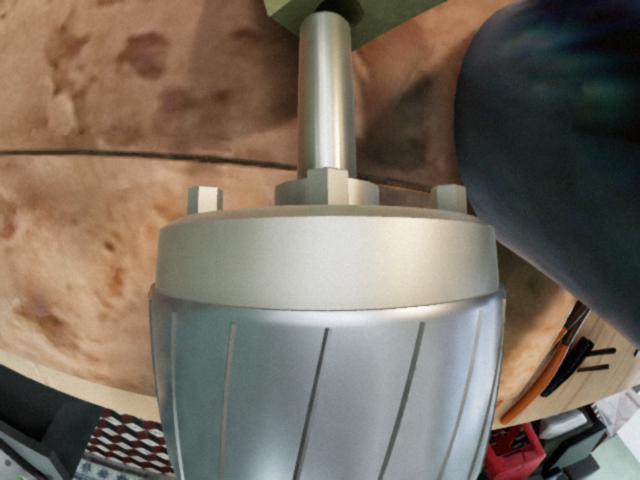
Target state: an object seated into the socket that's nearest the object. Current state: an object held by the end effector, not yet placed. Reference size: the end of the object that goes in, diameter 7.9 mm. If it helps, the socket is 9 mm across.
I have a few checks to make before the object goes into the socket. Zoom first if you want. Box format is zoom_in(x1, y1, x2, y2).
zoom_in(210, 0, 430, 220)
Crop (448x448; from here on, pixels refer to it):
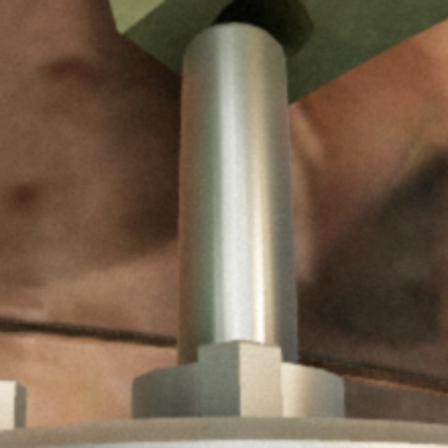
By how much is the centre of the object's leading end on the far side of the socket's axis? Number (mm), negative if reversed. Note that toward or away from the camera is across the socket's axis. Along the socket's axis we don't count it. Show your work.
Leading end at (234, 49), socket at (262, 31)
Gap along the axis ≈ 2.6 mm
Pushed straight in, it lands at (225, 31)
Its miss has a component of 13.3 px toward the camera
Scale that way ≈ 8.59 px/mm
Offset = 13.3 / 8.59 = 1.5 mm
Answer: -1.5
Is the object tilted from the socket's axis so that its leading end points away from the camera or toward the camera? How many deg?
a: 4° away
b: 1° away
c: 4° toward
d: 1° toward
c
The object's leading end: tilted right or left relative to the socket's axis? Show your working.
Leading end at (234, 49)
30 mm back along its center line: (237, 416)
If it were straight, that would be at (364, 384)
The difference has a component of 134.8 px left
At about 15.95 px/mm, that's 134.8 / 15.95 = 8.5 mm
Its rear end leans asin(8.5 / 30) = 16° that way, so its leading end points right
Answer: Right
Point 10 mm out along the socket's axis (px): (300, 108)
